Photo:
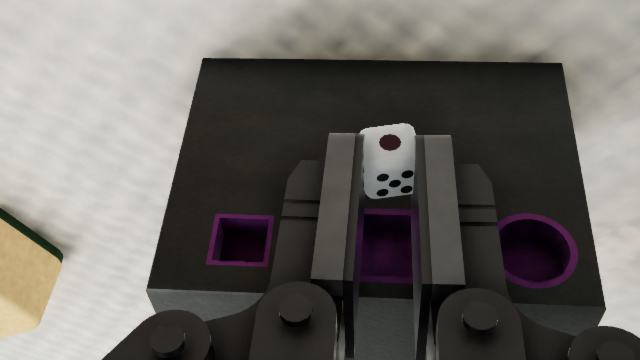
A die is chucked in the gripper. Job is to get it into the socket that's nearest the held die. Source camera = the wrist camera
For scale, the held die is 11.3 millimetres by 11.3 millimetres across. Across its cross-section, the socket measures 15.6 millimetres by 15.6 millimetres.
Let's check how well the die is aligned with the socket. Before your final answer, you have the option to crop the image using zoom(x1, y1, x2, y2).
zoom(270, 100, 510, 340)
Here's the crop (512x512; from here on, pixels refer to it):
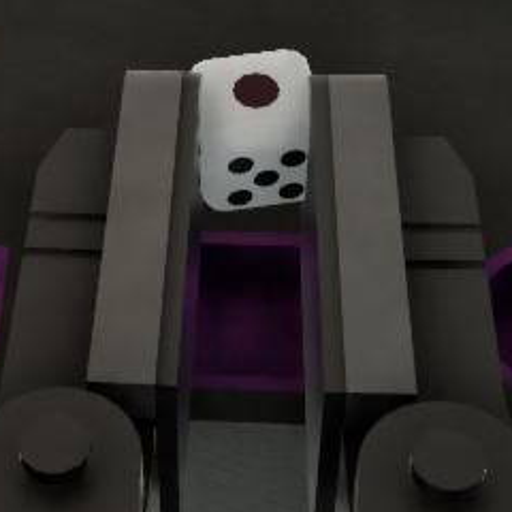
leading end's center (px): (253, 168)
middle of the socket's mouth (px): (243, 308)
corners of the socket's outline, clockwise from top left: (169, 242), (321, 246), (323, 378), (161, 372)
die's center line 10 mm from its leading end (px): (255, 99)
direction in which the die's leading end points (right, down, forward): [0.05, 0.61, 0.79]
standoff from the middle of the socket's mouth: 15.6 mm
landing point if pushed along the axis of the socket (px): (250, 263)

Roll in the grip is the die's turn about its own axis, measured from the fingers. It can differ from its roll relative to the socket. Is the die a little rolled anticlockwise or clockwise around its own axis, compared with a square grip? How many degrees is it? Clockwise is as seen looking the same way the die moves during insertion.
anticlockwise, 11°

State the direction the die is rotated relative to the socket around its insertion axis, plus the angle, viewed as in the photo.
counterclockwise, 12°

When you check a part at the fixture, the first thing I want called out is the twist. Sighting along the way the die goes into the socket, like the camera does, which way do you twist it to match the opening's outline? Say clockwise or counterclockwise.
clockwise

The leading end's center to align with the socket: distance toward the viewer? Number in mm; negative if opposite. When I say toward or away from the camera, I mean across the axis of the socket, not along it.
+5.4

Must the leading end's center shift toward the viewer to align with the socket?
yes

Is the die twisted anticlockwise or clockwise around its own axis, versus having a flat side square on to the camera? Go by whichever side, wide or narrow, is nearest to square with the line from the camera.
anticlockwise
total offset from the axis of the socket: 5.4 mm
